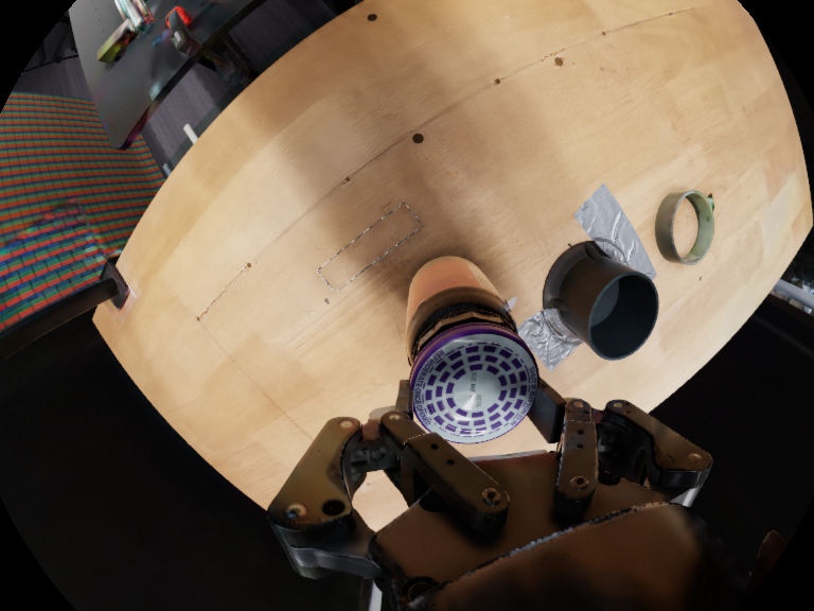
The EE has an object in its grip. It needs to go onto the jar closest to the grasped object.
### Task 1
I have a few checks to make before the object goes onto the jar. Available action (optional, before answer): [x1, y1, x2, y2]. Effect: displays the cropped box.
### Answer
[330, 270, 560, 500]
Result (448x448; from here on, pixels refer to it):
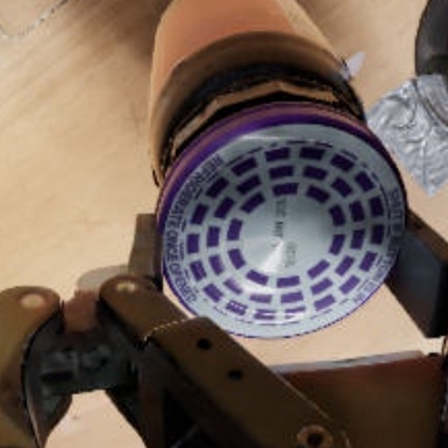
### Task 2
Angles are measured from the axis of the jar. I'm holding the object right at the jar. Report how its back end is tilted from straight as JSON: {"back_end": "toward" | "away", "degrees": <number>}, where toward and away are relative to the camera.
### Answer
{"back_end": "toward", "degrees": 5}
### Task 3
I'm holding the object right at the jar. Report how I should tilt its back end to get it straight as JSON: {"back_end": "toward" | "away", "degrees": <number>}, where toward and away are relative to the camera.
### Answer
{"back_end": "away", "degrees": 5}
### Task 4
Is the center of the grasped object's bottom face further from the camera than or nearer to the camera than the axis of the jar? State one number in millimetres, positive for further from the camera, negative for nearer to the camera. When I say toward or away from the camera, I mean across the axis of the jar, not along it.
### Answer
4
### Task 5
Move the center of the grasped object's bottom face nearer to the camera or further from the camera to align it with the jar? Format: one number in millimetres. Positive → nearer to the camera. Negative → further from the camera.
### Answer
4
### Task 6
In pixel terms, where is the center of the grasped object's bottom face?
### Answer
(281, 222)
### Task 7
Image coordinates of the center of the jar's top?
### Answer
(274, 195)
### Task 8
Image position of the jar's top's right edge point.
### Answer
(380, 162)
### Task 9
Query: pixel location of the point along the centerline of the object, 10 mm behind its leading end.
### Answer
(288, 241)
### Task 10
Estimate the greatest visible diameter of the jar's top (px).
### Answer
220
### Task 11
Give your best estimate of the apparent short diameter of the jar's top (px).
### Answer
183
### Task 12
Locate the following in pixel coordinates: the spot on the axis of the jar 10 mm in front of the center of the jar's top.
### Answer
(280, 216)
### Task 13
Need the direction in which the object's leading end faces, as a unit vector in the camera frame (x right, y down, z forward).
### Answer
[0.01, -0.25, 0.97]
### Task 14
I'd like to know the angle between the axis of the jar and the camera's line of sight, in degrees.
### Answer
33
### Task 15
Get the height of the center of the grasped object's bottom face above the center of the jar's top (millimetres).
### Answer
7
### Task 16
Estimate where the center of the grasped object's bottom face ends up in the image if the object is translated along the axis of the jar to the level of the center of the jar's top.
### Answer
(277, 208)
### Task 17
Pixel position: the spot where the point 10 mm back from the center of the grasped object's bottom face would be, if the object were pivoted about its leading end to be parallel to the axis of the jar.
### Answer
(287, 245)
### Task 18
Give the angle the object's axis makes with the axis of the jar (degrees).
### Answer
6
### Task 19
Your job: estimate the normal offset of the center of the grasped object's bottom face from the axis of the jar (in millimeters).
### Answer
4
